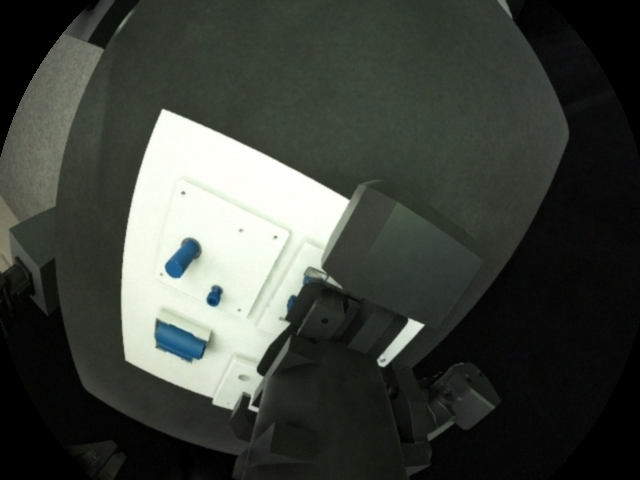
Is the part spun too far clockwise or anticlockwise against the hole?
anticlockwise

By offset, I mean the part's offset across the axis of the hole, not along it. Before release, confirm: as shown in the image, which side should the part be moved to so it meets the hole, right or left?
Right
